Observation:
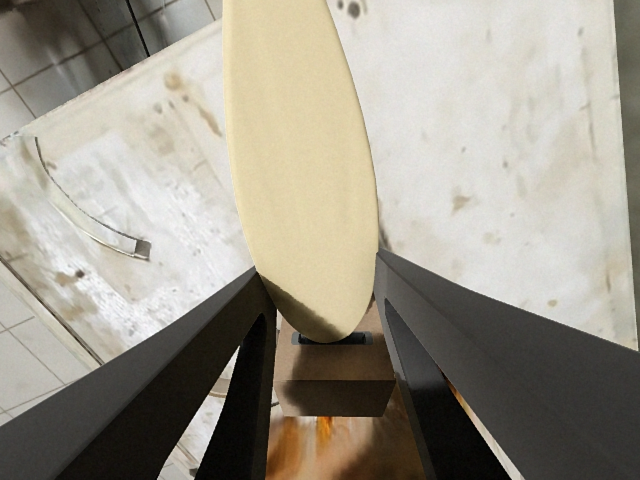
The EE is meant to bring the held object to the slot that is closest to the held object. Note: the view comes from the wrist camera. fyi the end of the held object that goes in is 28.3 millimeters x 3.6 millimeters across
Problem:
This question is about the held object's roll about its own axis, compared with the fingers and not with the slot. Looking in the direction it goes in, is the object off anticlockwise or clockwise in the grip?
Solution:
anticlockwise
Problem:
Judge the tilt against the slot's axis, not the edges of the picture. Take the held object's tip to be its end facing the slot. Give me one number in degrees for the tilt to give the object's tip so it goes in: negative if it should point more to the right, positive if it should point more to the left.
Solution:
+4°
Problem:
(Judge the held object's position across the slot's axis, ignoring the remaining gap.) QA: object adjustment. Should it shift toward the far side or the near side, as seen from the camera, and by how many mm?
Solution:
Far side, 3.5 mm
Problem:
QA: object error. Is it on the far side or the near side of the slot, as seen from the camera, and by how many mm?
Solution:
Near side, 3.5 mm
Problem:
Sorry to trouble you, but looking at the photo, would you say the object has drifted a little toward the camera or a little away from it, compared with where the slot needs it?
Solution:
toward
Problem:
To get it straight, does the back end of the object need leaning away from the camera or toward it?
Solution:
Away from the camera
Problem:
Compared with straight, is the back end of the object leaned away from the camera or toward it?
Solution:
Toward the camera
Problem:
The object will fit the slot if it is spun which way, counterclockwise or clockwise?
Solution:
clockwise
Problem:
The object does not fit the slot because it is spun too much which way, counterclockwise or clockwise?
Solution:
counterclockwise
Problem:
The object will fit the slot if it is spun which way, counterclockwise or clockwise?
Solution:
clockwise
